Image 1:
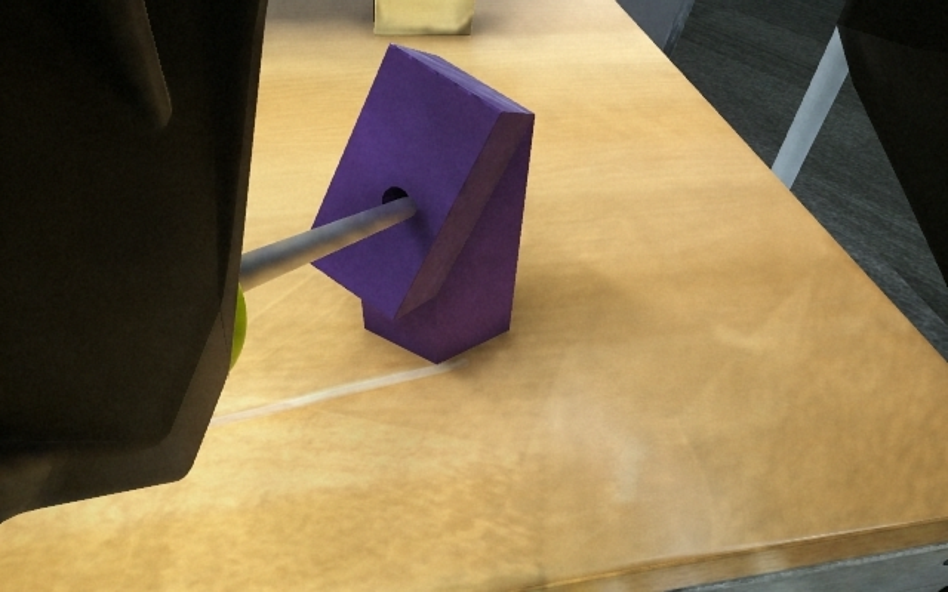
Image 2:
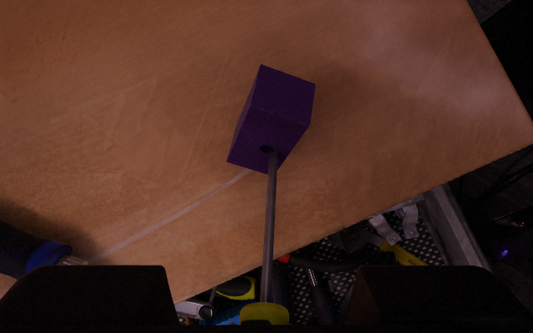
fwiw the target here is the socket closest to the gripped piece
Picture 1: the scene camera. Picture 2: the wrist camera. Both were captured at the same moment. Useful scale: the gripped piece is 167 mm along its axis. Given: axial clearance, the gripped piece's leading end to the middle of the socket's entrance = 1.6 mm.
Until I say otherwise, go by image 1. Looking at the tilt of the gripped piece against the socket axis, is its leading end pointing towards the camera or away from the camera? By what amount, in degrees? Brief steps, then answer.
If it were straight, the gripped piece would be seen about 27° from end-on
It's seen about 20° from end-on
Its tail end leans 27 - 20 = 7° towards the camera, so its leading end points away from the camera
Answer: 7 deg away

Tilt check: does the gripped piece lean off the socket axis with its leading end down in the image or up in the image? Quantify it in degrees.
3 deg up

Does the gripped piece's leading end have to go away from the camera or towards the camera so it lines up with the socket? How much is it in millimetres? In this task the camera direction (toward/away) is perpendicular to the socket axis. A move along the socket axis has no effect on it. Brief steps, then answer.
Image 1: leading end at (408, 206), socket at (395, 202)
Image 2: leading end at (273, 152), socket at (266, 149)
Let g be the gap along the axis, d the offset away from image 1's camera, and s the offset downward in image 1
s ≈ 1.5 mm
In image 1 it looks -2.6 mm out along the axis: 0.47 g + 0.88 d - 0.01 s = -2.6
In image 2 it looks 0.9 mm out along the axis: 0.83 g + 0.3 d + 0.46 s = 0.9
Solving: g = 1.6 mm, d = -3.8 mm
Answer: 3.8 mm away
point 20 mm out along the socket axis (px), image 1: (351, 213)
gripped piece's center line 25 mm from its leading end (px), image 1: (366, 224)
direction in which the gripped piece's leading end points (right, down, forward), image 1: [0.22, -0.27, 0.94]
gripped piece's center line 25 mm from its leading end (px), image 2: (271, 193)
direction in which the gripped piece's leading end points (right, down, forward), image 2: [0.05, -0.85, 0.53]
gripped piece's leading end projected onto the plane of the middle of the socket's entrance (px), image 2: (274, 149)
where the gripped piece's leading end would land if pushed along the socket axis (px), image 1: (411, 205)

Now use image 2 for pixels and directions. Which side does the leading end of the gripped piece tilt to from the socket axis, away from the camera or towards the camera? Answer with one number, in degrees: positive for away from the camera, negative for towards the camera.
1

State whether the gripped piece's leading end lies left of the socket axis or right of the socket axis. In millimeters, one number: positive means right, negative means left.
4.0
